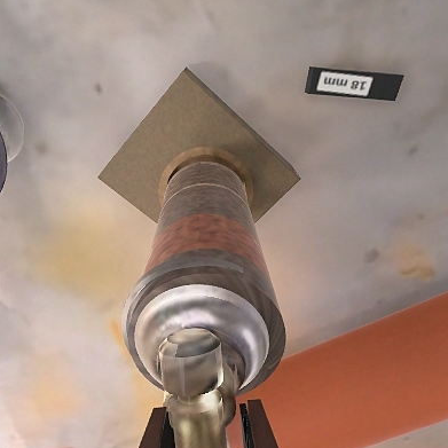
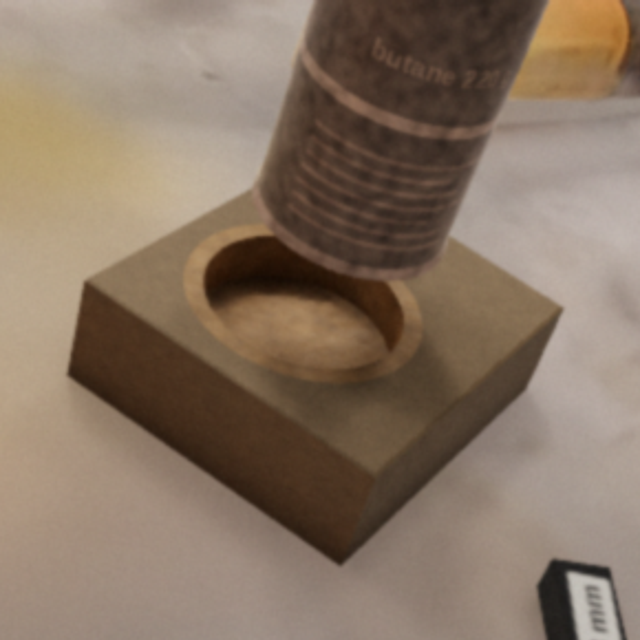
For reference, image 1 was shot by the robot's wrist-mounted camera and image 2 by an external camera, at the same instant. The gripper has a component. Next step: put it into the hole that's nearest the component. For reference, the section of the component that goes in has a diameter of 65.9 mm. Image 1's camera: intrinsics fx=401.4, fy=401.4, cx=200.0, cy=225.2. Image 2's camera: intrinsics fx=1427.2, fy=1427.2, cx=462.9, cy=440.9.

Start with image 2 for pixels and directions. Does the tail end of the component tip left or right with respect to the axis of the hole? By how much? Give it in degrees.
2.0° right
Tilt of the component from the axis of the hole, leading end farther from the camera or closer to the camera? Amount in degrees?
0.4° closer
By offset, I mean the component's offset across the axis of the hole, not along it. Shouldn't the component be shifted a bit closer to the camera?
Yes
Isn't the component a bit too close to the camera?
No
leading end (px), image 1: (205, 202)
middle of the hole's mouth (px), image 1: (205, 193)
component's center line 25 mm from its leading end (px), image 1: (205, 213)
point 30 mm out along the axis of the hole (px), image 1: (205, 206)
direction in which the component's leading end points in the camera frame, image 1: [0.01, -0.39, 0.92]
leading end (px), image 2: (349, 217)
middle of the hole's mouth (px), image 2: (305, 299)
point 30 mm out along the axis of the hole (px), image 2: (327, 229)
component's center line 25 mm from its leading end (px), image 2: (373, 155)
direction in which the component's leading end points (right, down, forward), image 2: [-0.35, 0.70, 0.63]
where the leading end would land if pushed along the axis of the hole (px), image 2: (322, 300)
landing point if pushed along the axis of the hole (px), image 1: (205, 187)
